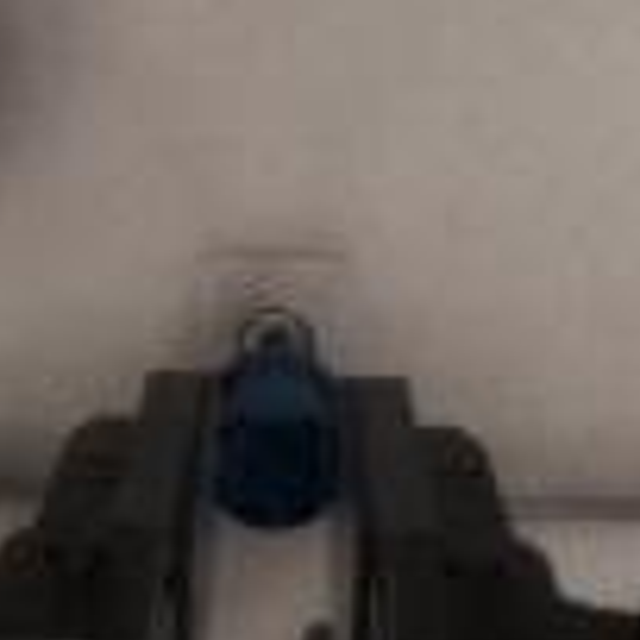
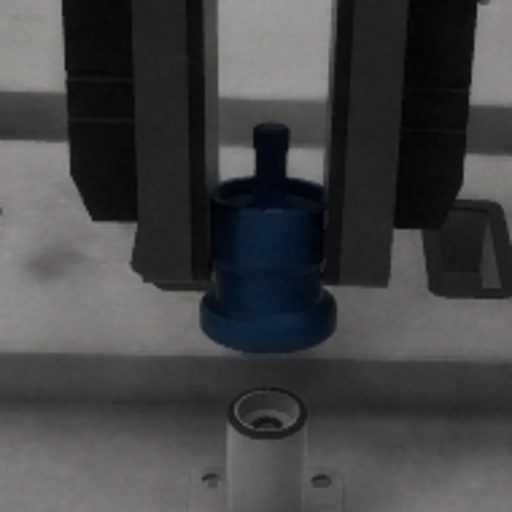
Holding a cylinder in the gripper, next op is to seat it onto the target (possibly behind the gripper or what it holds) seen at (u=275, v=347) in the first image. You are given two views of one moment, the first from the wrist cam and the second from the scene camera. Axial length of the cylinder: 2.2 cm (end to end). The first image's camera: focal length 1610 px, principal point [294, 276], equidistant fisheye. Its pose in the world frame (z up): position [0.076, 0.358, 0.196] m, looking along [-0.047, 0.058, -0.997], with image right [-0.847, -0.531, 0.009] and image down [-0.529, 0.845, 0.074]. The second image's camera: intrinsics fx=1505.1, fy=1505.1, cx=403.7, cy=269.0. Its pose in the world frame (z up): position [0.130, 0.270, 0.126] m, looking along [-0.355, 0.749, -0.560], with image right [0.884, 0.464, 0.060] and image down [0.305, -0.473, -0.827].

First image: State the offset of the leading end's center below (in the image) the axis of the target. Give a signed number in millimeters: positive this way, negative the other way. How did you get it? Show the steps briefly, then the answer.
Leading end at [274, 408], target at [275, 347]
Gap along the axis ≈ 6.3 mm
Pushed straight on, it lands at [275, 399]
Its miss has a component of 52.6 px toward the bottom of the picture
Scale that way ≈ 9.2 px/mm
Offset = 52.6 / 9.2 = 5.7 mm
So: 5.7

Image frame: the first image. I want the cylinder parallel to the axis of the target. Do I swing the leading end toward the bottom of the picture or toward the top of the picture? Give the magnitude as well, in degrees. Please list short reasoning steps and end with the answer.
Leading end at [274, 408]
20 mm back along its center line: [272, 493]
If it were straight, that would be at [274, 442]
The difference has a component of 52.4 px toward the bottom of the picture
At about 10.63 px/mm, that's 52.4 / 10.63 = 4.9 mm
Its rear end leans asin(4.9 / 20) = 14° that way, so its leading end points toward the top of the picture
So: Down, 14°
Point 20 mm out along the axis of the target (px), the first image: [274, 371]
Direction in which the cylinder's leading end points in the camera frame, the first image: [0.00, -0.32, 0.95]
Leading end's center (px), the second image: [268, 329]
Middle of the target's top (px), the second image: [267, 409]
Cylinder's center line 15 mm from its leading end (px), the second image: [270, 194]
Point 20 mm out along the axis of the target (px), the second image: [269, 252]
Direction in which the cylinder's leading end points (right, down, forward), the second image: [-0.05, 0.94, 0.34]
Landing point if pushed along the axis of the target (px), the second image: [267, 376]
